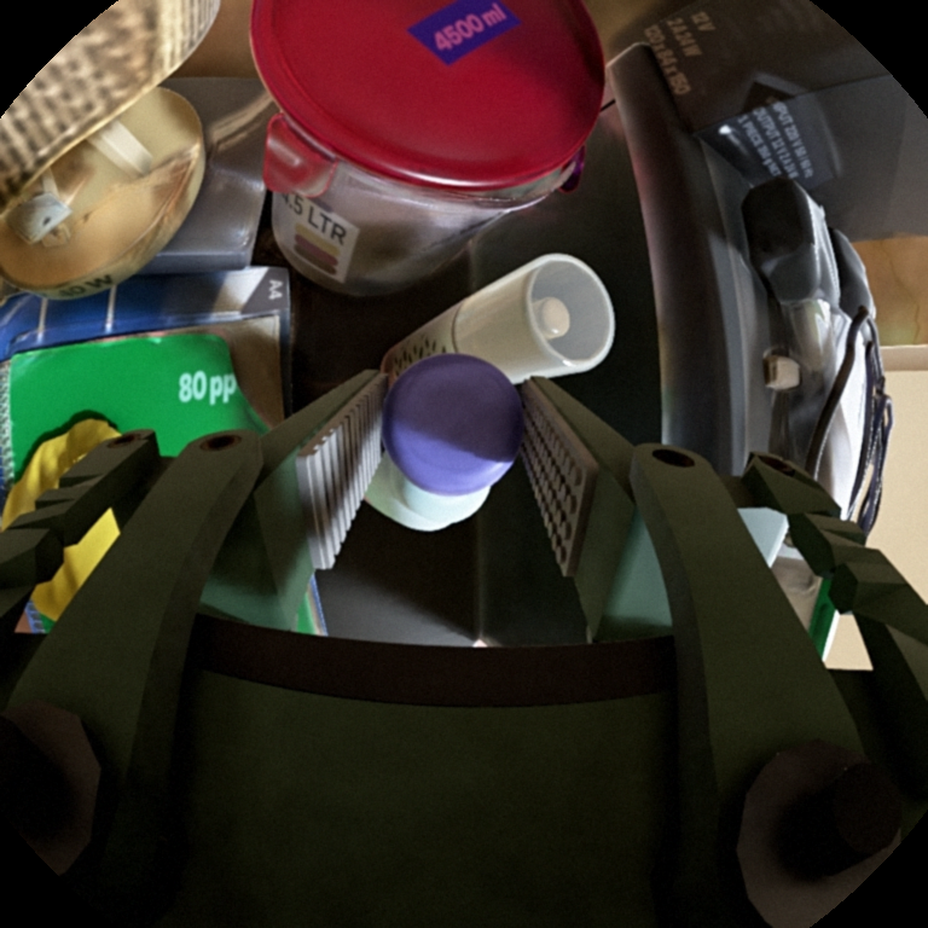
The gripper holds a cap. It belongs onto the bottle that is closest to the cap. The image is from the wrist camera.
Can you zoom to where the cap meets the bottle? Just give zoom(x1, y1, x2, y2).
zoom(260, 220, 590, 550)
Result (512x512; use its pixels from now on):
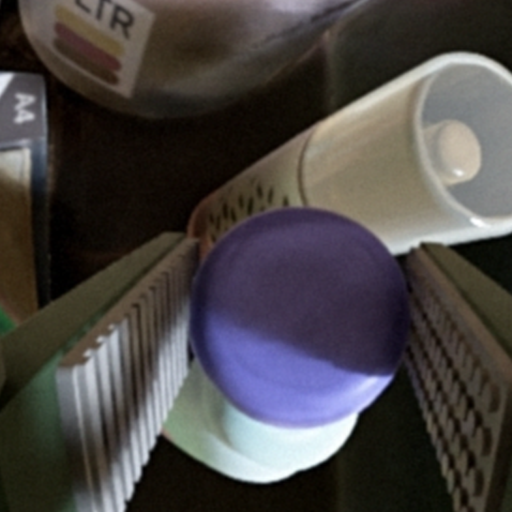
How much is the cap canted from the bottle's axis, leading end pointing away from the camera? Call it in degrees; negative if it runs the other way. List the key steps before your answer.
Leading end at (298, 327)
10 mm back along its center line: (299, 313)
If it were straight, that would be at (320, 327)
The difference has a component of 20.4 px nearer to the camera
At about 4.77 px/mm, that's 20.4 / 4.77 = 4.3 mm
Its back end leans asin(4.3 / 10) = 25° that way, so its leading end points further from the camera
Answer: 25
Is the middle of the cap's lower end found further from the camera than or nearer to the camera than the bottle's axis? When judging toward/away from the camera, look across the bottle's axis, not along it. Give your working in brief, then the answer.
Leading end at (298, 327), bottle at (293, 394)
Gap along the axis ≈ 20.6 mm
Pushed straight on, it lands at (261, 327)
Its miss has a component of 40.0 px nearer to the camera
Scale that way ≈ 3.86 px/mm
Offset = 40.0 / 3.86 = 10.4 mm
Answer: nearer
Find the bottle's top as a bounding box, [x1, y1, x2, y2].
[218, 315, 360, 470]
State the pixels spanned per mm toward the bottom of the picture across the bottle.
4.1
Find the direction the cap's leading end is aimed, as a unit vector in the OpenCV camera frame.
[-0.04, 0.18, 0.98]
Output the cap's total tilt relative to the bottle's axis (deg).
28
